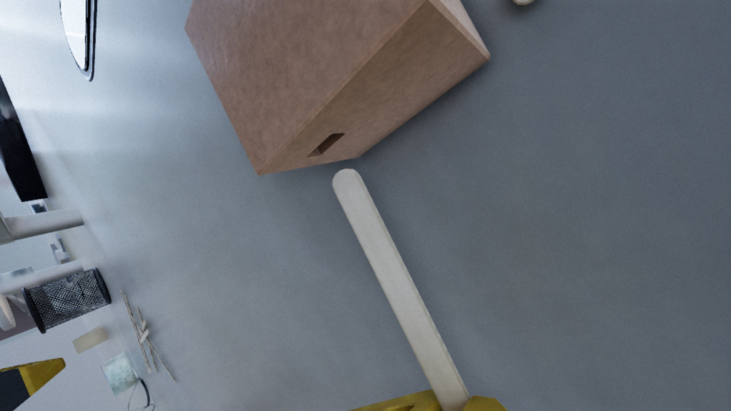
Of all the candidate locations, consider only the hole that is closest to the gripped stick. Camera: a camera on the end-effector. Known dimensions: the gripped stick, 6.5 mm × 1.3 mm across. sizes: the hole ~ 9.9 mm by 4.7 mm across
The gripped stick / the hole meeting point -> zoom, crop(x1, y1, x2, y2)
crop(220, 60, 490, 330)
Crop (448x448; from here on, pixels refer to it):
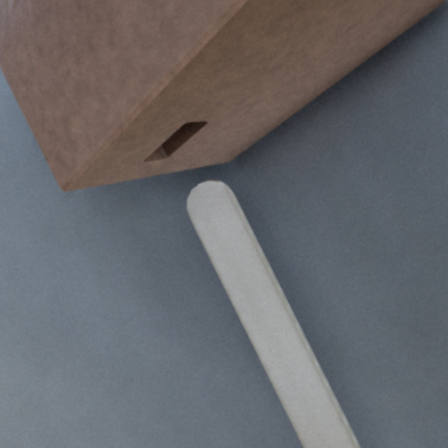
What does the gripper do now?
Twist the gripped stick 16 degrees counterclockwise, as seen from its back end. Shift the gripped stick 3.6 mm farther from the camera. Then push it straight in.
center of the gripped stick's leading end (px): [200, 183]
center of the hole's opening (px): [175, 142]
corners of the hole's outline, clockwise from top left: [141, 162], [185, 122], [209, 121], [166, 159]
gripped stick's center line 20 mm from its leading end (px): [272, 328]
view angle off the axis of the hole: 72 degrees
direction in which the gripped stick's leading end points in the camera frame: [-0.45, -0.89, 0.02]
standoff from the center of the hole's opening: 7.3 mm
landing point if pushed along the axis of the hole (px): [174, 132]
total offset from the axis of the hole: 3.6 mm
